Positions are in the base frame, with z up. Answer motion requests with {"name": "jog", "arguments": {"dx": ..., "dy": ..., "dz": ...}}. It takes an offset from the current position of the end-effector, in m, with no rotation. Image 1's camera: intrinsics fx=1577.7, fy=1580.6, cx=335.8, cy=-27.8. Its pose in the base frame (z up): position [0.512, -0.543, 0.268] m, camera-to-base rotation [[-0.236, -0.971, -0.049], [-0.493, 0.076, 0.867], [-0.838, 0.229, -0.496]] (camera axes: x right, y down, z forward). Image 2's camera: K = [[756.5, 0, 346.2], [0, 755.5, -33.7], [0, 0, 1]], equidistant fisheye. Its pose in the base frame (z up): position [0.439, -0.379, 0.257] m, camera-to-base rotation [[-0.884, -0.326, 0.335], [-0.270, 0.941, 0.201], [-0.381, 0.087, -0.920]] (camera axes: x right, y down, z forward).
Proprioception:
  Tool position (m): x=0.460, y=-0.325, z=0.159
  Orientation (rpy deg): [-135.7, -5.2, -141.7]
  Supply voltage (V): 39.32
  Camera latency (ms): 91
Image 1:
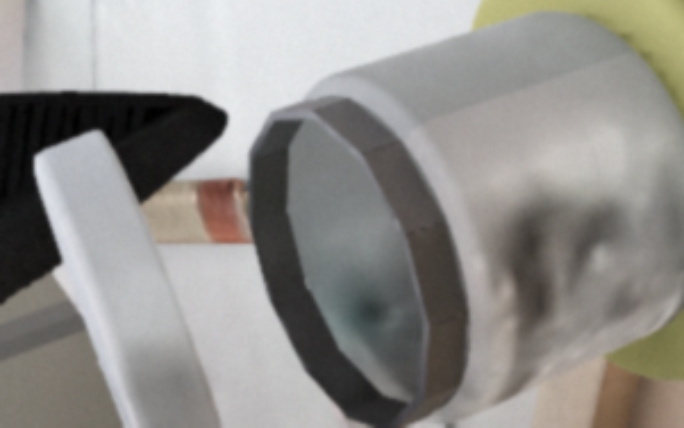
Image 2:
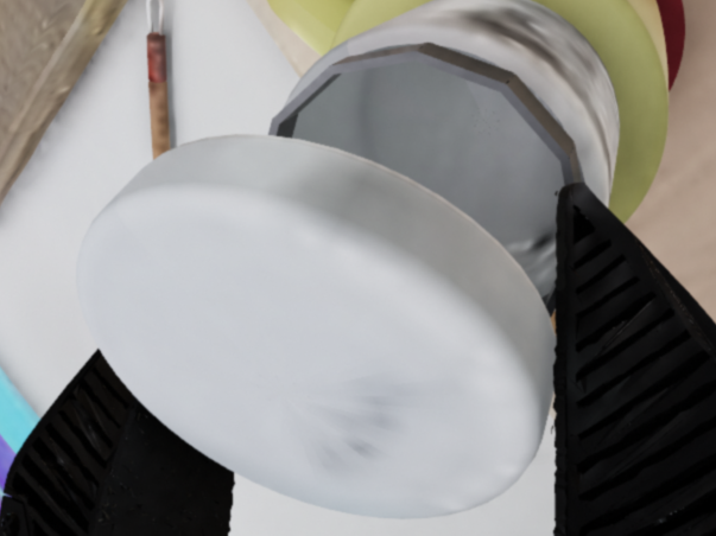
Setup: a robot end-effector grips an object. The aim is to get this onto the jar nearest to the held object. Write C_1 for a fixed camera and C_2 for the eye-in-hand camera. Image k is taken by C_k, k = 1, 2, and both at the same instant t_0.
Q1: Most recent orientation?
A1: [-135.7, -5.2, -141.7]

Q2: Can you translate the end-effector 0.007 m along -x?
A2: {"name": "jog", "arguments": {"dx": -0.007, "dy": 0.000, "dz": 0.000}}

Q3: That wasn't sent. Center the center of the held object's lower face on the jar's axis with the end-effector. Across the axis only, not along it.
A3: {"name": "jog", "arguments": {"dx": -0.001, "dy": -0.005, "dz": 0.000}}
